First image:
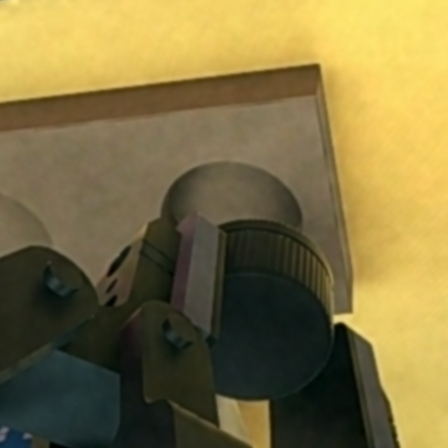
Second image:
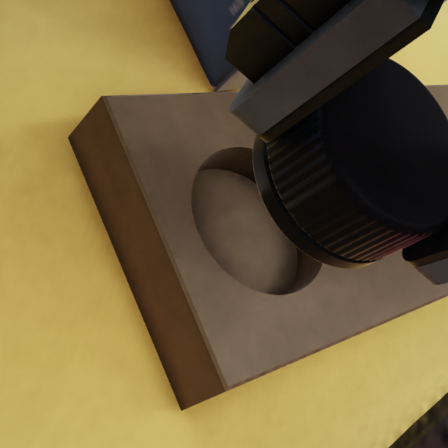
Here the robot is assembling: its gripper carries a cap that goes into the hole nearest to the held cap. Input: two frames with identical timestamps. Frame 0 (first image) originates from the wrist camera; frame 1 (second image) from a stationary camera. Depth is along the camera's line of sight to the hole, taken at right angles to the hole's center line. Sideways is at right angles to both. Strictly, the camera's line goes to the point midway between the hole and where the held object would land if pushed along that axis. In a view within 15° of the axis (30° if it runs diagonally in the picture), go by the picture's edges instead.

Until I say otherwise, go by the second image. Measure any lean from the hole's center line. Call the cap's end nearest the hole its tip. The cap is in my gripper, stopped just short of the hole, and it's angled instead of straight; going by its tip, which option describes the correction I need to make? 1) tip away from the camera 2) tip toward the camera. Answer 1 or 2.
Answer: 2
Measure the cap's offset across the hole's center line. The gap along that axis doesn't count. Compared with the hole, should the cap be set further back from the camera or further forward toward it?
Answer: Further back
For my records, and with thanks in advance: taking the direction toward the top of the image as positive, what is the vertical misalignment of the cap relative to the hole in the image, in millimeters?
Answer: -1.4 mm
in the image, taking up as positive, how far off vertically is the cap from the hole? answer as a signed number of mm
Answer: -1.4 mm
